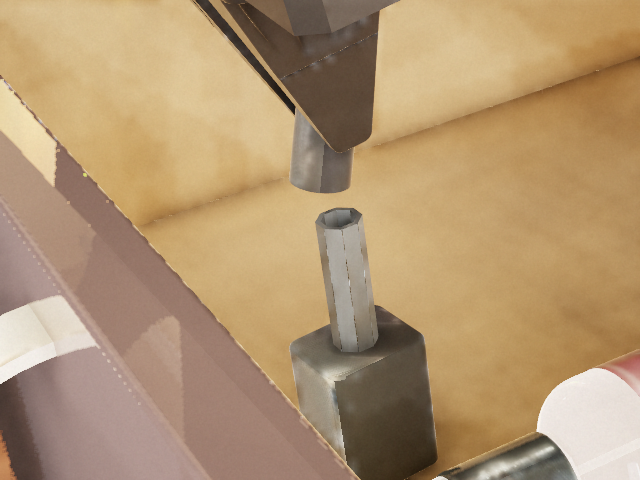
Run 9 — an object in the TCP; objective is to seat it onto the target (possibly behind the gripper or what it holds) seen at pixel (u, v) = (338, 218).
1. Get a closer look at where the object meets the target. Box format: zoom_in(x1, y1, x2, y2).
zoom_in(270, 110, 420, 260)
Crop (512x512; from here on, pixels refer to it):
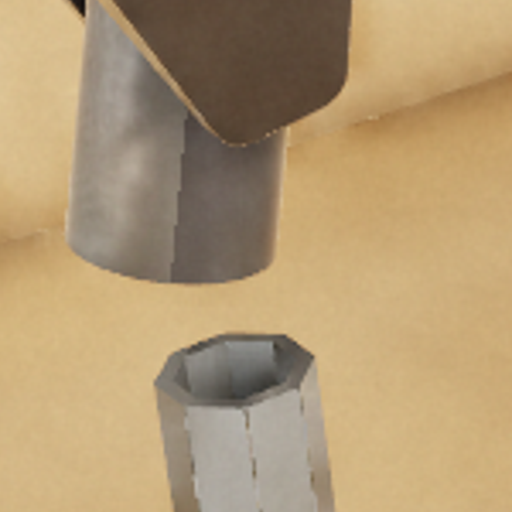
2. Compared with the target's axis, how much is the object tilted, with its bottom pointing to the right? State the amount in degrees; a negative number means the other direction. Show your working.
Bottom at [170, 243]
10 mm back along its center line: [181, 126]
If it were straight, that would be at [154, 131]
The difference has a component of 27.8 px to the right
At about 12.62 px/mm, that's 27.8 / 12.62 = 2.2 mm
Its upper end leans asin(2.2 / 10) = 13° that way, so its bottom points to the left
=> -13
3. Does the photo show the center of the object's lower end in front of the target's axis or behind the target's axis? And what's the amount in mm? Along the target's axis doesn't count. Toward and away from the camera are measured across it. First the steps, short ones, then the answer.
Bottom at [170, 243], target at [234, 369]
Gap along the axis ≈ 7.2 mm
Pushed straight on, it lands at [182, 322]
Its miss has a component of 54.6 px away from the viewer
Scale that way ≈ 5.87 px/mm
Offset = 54.6 / 5.87 = 9.3 mm
=> 9.3 mm behind
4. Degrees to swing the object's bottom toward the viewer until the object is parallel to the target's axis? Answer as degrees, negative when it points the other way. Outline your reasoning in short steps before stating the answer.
If it were straight, the object would be seen about 63° from end-on
It's seen about 68° from end-on
Its upper end leans 68 - 63 = 5° away from the viewer, so its bottom points toward the viewer
=> -5
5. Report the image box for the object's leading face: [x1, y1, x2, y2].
[64, 202, 277, 285]
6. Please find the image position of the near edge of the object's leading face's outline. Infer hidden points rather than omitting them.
[178, 284]
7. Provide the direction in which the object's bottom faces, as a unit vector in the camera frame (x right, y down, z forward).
[-0.09, 0.91, 0.41]
